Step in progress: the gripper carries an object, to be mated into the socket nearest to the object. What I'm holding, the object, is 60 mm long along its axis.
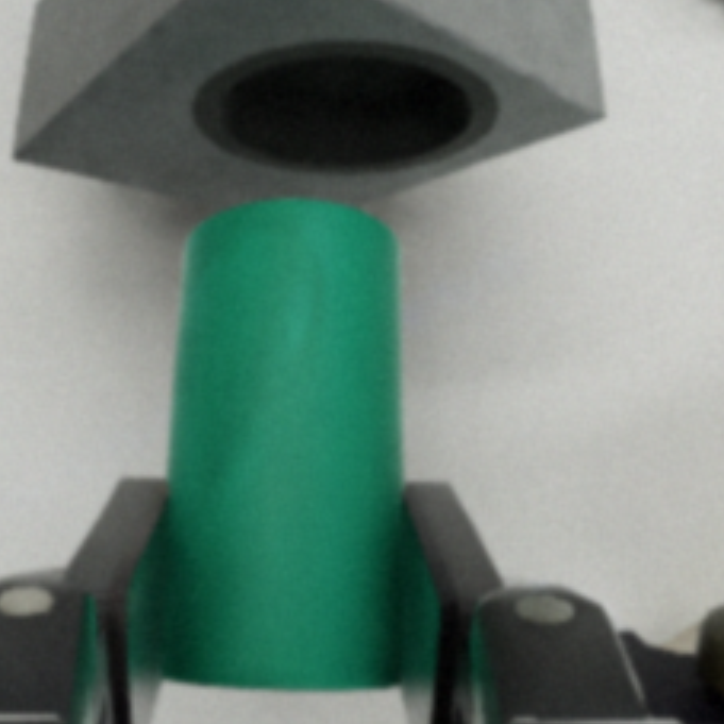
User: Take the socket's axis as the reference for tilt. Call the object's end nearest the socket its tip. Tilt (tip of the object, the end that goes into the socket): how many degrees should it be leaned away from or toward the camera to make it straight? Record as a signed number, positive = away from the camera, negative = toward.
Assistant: -10°
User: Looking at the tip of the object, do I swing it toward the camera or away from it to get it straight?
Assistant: Toward
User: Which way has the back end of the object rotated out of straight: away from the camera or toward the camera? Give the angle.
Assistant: Toward the camera, 10°
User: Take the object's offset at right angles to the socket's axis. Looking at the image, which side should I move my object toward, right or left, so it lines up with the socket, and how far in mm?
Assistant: Right, 7.3 mm
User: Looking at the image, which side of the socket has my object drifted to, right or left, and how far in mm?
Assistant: Left, 7.3 mm
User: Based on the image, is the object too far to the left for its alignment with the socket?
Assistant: Yes
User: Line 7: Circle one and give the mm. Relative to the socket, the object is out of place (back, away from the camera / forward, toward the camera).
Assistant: Back, away from the camera, 5.5 mm
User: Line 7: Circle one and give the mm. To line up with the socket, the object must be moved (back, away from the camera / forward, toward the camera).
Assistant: Forward, toward the camera, 5.5 mm
